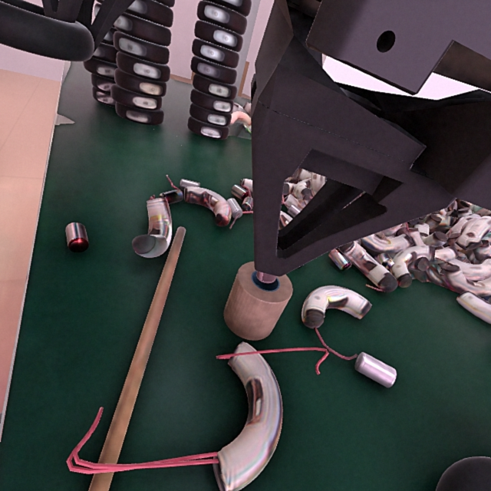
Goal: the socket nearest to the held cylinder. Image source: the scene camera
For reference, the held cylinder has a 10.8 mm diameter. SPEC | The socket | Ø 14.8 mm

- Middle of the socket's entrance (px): (265, 280)
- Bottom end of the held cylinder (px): (266, 276)
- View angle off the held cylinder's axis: 45°
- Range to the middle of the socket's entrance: 14.7 cm
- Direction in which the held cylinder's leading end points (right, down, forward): [-0.10, 0.77, 0.63]
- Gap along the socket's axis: 2.7 mm
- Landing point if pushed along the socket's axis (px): (264, 280)

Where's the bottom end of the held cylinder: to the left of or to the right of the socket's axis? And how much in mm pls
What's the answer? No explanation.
0.5 mm left

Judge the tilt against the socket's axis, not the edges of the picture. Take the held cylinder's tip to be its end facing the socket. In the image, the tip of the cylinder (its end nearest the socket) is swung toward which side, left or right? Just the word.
right

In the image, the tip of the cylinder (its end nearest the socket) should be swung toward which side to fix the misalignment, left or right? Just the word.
left
